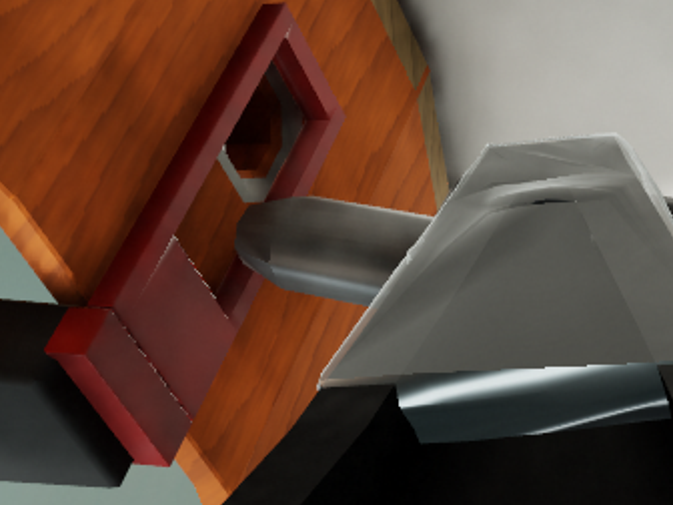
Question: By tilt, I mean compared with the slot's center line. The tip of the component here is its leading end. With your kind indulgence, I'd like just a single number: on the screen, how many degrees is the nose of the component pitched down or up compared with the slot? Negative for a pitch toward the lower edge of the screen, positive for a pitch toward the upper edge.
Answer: +9°
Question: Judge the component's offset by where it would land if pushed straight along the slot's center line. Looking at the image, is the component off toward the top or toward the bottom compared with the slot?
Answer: It's off toward the bottom of the image.
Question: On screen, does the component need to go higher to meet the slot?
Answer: Yes
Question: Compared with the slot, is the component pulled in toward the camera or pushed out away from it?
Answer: Pulled in
